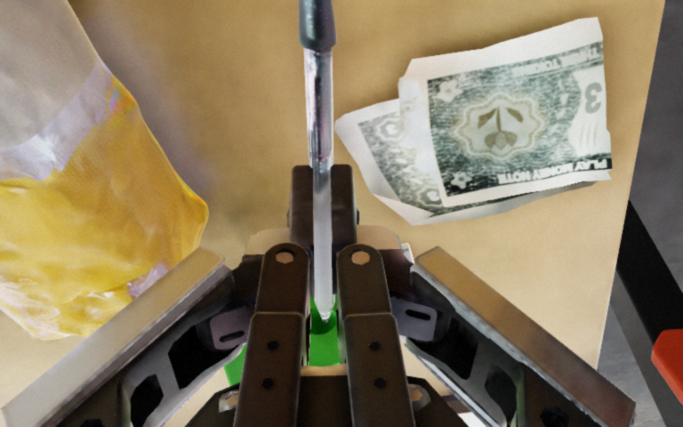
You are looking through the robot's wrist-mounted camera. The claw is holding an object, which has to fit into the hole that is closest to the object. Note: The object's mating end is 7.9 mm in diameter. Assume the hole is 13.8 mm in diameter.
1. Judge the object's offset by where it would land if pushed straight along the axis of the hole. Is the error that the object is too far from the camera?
No

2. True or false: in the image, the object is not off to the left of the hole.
True

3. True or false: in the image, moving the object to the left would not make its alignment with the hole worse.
True

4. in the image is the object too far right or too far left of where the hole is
too far right

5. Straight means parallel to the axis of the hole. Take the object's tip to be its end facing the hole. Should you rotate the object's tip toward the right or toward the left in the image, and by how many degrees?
Toward the right, 8°

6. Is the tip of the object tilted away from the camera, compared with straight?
No
